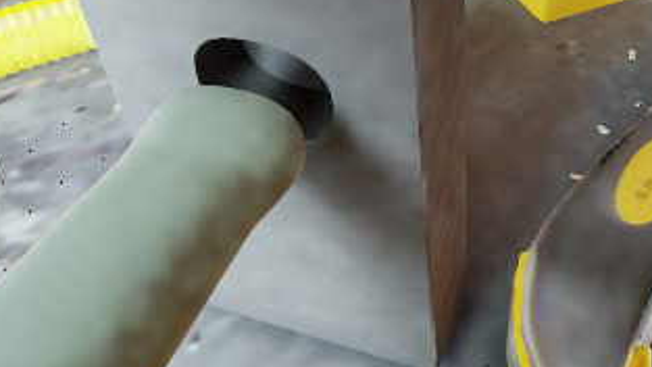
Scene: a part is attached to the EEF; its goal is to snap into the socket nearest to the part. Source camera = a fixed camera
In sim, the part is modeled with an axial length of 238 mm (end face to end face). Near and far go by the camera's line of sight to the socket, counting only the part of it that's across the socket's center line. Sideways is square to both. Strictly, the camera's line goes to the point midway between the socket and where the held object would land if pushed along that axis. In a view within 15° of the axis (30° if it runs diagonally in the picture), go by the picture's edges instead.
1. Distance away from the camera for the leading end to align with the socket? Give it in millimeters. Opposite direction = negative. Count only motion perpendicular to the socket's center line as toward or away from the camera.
0

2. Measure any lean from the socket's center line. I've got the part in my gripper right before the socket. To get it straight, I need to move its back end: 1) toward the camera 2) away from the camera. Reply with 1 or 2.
2

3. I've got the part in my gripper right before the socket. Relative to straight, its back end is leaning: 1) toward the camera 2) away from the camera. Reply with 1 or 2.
1

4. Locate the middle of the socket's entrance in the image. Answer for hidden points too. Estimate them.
[263, 90]

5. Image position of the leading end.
[242, 128]

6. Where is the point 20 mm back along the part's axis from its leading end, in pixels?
[174, 211]

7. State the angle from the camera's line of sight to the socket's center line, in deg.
52

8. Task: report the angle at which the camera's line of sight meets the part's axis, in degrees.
49

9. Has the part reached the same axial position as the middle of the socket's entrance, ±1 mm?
No

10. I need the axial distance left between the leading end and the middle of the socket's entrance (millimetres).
9

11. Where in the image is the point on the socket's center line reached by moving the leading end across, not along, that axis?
[235, 122]

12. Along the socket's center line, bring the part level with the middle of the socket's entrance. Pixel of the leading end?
[269, 96]
